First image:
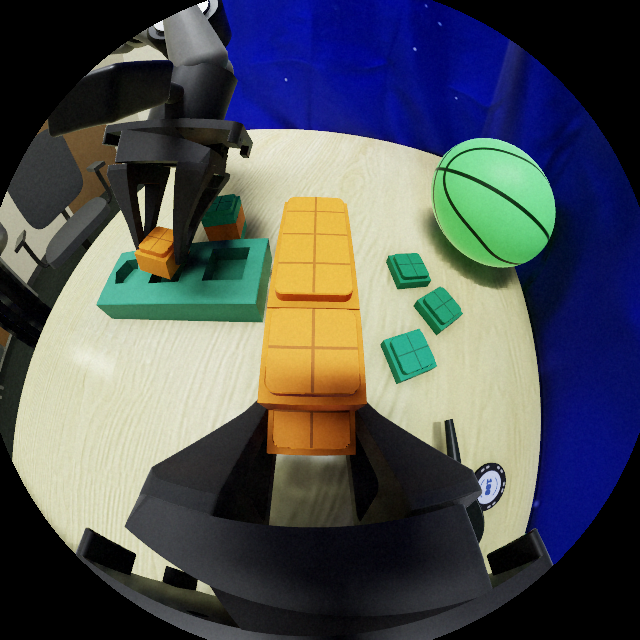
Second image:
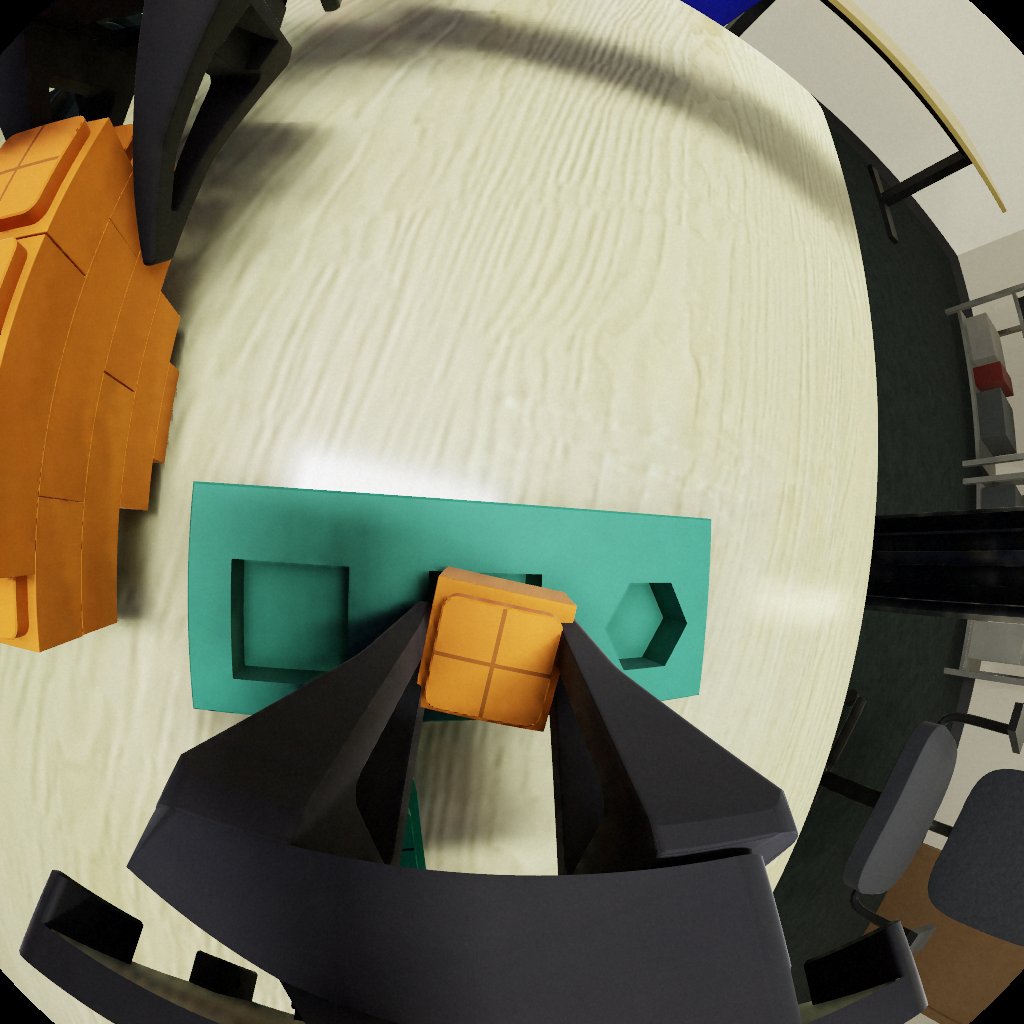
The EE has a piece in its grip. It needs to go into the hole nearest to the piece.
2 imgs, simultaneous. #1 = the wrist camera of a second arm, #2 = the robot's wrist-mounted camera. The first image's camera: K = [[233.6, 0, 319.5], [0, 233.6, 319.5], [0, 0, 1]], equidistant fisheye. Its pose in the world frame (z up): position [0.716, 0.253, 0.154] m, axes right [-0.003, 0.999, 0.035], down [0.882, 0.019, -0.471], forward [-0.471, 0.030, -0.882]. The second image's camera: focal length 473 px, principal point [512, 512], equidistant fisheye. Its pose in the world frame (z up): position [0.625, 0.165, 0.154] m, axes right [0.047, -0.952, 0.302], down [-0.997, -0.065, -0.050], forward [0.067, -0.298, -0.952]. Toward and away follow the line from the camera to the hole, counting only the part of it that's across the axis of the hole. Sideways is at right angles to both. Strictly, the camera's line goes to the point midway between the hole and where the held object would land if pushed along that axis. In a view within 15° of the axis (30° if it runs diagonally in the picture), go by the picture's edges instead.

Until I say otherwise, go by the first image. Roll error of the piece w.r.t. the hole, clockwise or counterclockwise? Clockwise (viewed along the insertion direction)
clockwise
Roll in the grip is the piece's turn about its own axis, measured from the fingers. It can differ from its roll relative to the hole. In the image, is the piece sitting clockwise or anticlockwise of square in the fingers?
clockwise
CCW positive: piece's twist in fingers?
-10°
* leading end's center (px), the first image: [165, 260]
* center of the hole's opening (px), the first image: [169, 266]
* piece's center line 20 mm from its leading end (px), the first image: [160, 242]
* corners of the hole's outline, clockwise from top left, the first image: [161, 253], [191, 250], [178, 281], [147, 283]
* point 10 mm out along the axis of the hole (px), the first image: [163, 258]
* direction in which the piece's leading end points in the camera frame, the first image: [-0.30, 0.50, 0.81]
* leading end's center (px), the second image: [493, 637]
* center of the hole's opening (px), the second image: [484, 631]
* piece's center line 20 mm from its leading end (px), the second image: [492, 659]
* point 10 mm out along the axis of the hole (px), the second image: [494, 638]
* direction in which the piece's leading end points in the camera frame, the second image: [-0.03, 0.00, 1.00]
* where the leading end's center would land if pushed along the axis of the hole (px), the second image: [486, 631]
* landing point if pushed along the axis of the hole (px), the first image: [168, 266]
